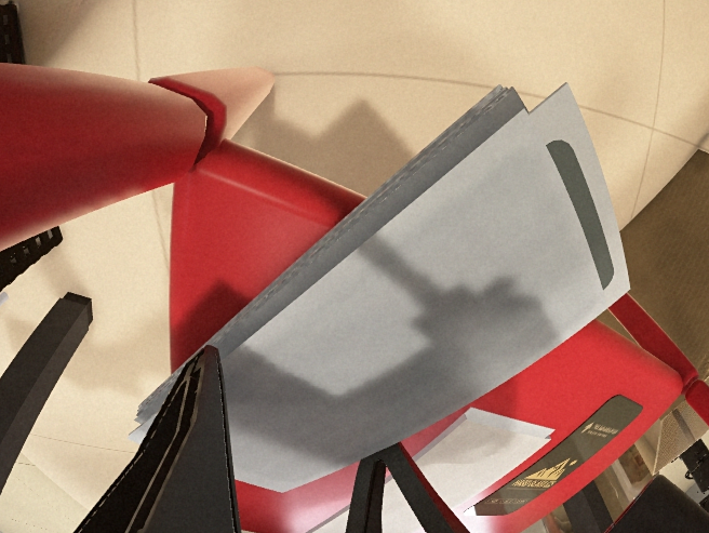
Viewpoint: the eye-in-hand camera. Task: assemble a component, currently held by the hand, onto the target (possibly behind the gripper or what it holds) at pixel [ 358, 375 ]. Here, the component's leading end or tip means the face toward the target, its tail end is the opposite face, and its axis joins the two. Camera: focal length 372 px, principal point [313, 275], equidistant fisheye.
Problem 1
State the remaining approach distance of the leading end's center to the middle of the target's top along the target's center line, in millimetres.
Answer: 9 mm

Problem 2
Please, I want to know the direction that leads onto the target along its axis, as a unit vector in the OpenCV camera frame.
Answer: [-0.03, -0.52, 0.85]

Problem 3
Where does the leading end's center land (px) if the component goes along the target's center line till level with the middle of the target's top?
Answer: [369, 363]

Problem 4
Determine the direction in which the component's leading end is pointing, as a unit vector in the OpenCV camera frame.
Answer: [-0.07, -0.61, 0.79]

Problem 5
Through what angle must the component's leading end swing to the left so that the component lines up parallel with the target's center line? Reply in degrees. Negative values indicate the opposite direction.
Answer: -1

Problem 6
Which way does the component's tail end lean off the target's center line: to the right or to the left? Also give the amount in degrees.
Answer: 1° right

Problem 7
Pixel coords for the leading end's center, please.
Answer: [373, 383]

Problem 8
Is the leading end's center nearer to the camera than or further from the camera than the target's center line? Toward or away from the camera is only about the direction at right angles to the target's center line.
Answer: nearer

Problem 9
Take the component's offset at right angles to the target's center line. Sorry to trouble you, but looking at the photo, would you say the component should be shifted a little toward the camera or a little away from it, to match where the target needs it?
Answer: away

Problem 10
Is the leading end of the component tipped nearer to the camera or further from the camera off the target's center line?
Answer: nearer

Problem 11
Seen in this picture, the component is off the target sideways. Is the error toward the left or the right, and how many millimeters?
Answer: Toward the right, 4 mm

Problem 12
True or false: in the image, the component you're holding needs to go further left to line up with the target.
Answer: True

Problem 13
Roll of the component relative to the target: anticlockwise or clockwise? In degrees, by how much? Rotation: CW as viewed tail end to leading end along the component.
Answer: 0°

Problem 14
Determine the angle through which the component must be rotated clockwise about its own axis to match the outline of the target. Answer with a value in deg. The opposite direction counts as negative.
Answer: 0
